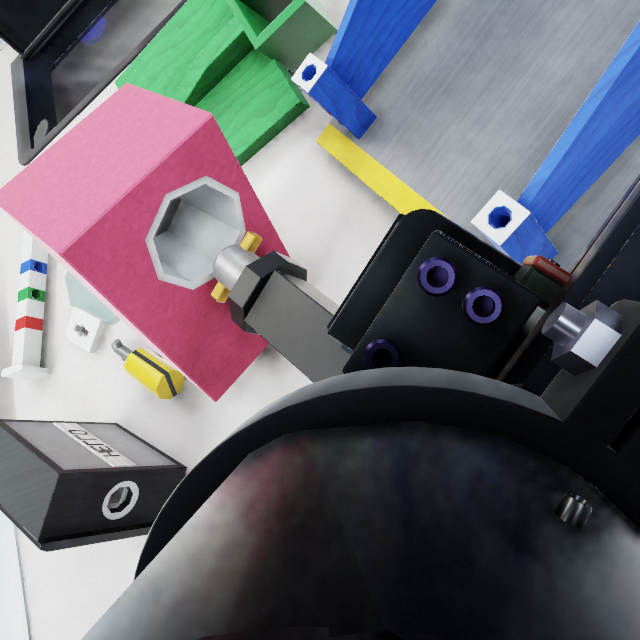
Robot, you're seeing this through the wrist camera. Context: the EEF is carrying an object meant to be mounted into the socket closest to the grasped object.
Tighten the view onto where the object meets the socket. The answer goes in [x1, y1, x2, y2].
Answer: [30, 40, 390, 400]
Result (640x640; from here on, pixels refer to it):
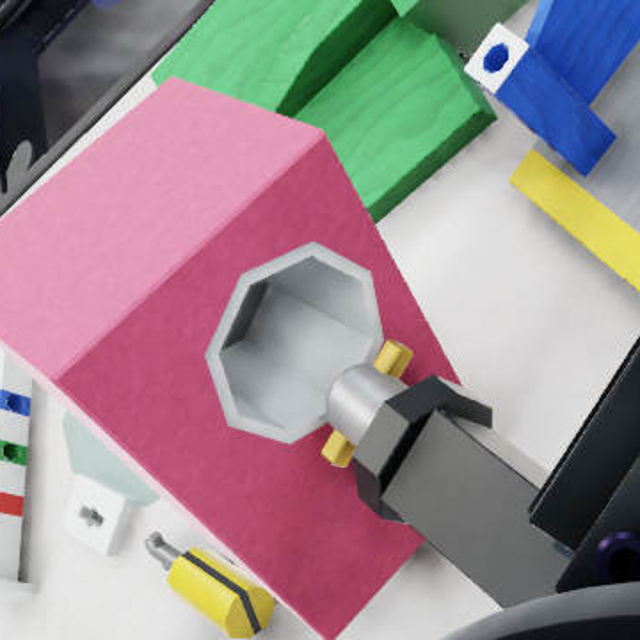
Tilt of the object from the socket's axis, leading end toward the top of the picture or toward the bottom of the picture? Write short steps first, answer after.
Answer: Leading end at [353, 393]
50 mm back along its center line: [519, 529]
If it were straight, that would be at [526, 496]
The difference has a component of 32.9 px toward the bottom of the picture
At about 5.61 px/mm, that's 32.9 / 5.61 = 5.9 mm
Its back end leans asin(5.9 / 50) = 7° that way, so its leading end points toward the top of the picture
So: up
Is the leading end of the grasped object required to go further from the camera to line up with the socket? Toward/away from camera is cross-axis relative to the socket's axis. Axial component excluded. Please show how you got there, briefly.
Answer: Leading end at [353, 393], socket at [301, 347]
Gap along the axis ≈ 1.8 mm
Pushed straight in, it lands at [348, 390]
Its miss has a component of 62.2 px further from the camera
Scale that way ≈ 3.81 px/mm
Offset = 62.2 / 3.81 = 16.3 mm
So: no
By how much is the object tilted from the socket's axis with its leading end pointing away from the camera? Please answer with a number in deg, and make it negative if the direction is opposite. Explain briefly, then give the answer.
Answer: If it were straight, the object would be seen about 44° from end-on
It's seen about 49° from end-on
Its back end leans 49 - 44 = 5° further from the camera, so its leading end points nearer to the camera
So: -5
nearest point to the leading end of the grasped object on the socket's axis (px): [306, 350]
